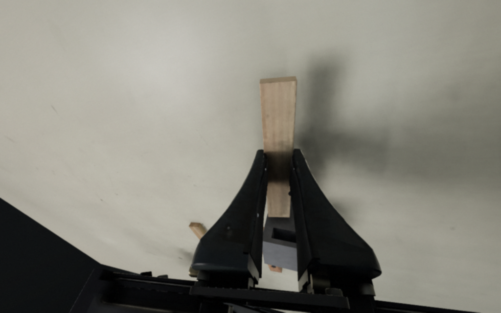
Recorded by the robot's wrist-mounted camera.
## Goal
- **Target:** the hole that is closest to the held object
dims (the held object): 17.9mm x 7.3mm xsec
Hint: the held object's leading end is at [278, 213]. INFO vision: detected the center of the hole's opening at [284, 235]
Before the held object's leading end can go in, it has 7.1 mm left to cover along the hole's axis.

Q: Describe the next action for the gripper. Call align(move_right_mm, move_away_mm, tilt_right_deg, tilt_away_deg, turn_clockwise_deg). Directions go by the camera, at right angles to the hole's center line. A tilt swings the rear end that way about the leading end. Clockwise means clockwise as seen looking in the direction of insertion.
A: align(4.2, -15.0, -1, 0, 11)
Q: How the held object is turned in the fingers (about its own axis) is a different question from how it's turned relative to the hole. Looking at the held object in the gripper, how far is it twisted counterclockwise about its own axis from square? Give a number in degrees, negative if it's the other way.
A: +1
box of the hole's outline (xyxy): [271, 227, 297, 243]
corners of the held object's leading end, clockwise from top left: [268, 209], [289, 210], [289, 217], [268, 217]
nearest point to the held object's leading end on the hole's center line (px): [284, 230]
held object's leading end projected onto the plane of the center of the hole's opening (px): [278, 218]
